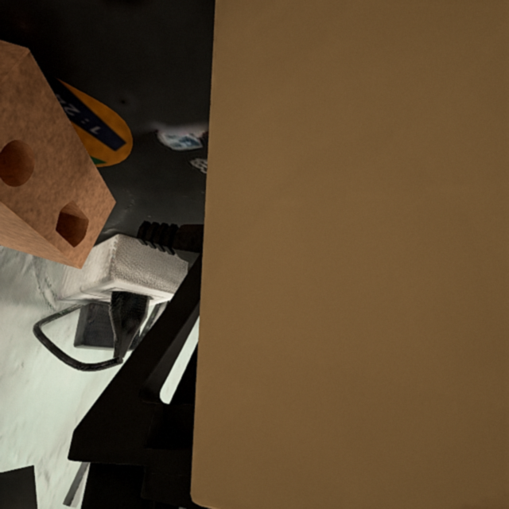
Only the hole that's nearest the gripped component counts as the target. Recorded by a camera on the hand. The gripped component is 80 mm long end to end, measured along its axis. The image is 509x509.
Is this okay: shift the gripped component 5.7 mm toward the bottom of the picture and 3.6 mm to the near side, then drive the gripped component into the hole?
Not yet. Tilt the gripped component's back end 2.9 deg toward the bottom of the picture and 10.2 deg to the far side, pivoting on its leading end. Then make that move, and push it straight in.
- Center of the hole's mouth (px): (73, 224)
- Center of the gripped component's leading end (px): (143, 232)
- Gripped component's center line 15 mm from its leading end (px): (173, 239)
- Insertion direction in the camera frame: [-0.96, -0.29, 0.01]
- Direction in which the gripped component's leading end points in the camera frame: [-0.96, -0.22, 0.18]
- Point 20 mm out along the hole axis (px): (116, 237)
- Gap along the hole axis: 29.6 mm
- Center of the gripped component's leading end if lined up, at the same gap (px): (137, 243)
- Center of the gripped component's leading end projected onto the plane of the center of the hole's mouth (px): (81, 214)
